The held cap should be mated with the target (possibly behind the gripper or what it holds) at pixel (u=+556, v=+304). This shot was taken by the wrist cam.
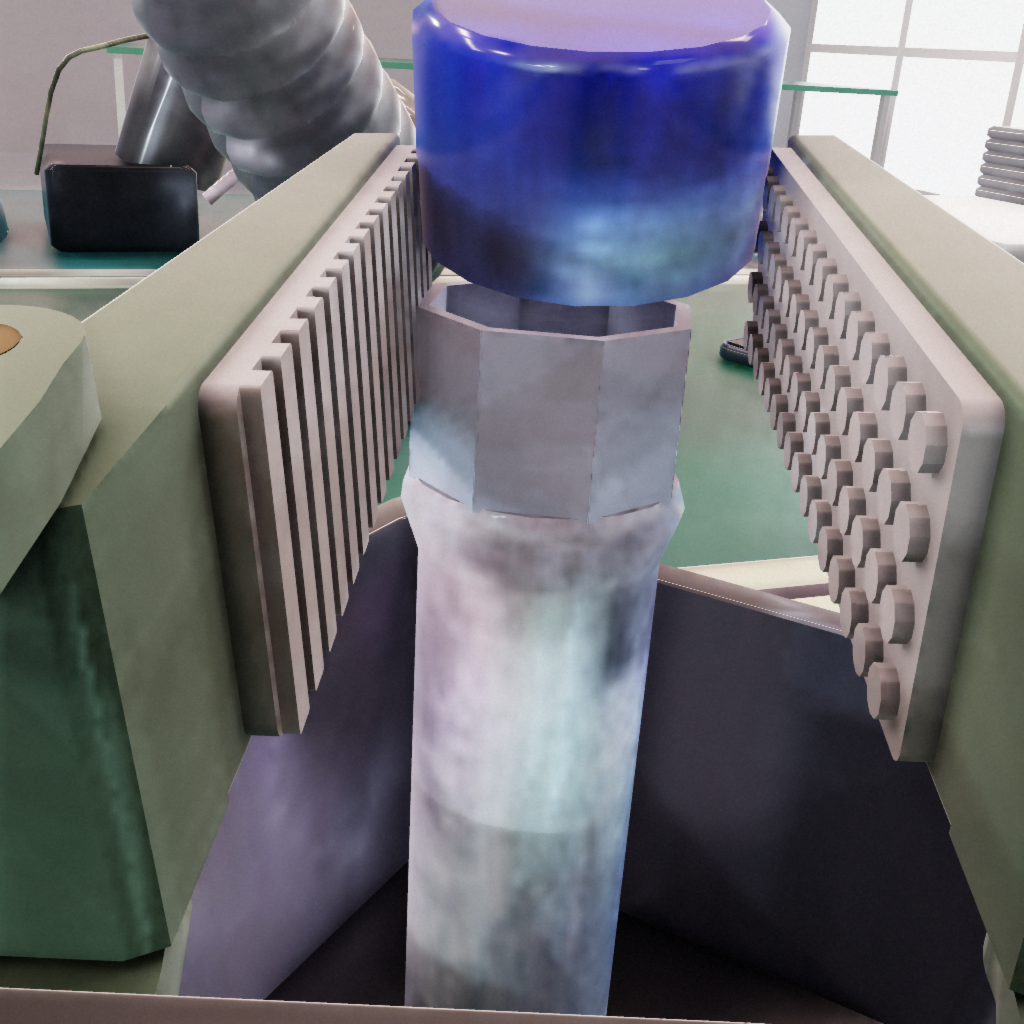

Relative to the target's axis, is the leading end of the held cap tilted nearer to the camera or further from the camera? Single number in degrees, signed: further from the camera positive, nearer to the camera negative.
16

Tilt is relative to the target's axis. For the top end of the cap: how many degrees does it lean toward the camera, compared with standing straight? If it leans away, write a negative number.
+16°

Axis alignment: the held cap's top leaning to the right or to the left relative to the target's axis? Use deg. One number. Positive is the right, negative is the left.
-1

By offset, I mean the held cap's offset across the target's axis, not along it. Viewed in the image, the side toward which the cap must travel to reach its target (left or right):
Left

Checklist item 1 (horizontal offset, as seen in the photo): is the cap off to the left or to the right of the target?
Right

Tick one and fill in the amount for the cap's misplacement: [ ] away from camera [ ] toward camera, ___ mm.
Away from camera, 4.9 mm

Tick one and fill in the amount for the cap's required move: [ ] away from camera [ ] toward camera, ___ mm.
Toward camera, 4.9 mm
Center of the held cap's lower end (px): [587, 226]
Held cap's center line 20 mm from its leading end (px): [599, 20]
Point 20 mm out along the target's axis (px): [571, 93]
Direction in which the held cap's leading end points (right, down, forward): [-0.02, 0.78, 0.62]
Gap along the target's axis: 7.2 mm
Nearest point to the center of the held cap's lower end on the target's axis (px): [561, 231]
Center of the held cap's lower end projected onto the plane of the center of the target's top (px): [581, 296]
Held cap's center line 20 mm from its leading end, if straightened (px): [604, 12]
